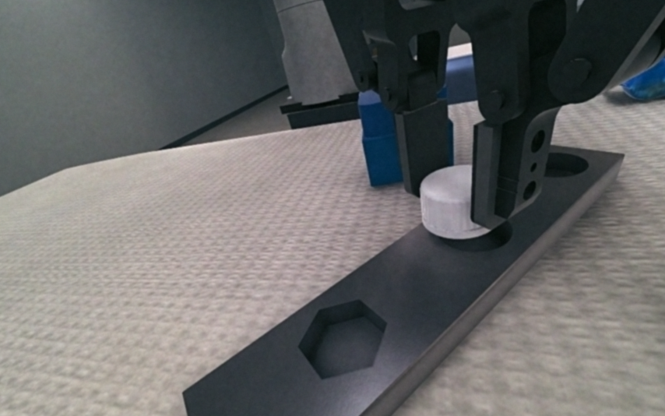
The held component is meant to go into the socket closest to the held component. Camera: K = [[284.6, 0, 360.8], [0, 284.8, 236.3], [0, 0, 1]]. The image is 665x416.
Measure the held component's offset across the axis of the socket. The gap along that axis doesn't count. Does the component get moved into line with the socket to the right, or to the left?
right
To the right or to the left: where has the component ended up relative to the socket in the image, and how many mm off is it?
To the left, 6.1 mm
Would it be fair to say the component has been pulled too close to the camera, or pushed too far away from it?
pulled
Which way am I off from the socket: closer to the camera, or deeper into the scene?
Closer to the camera.
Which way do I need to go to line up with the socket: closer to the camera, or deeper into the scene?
Deeper into the scene.
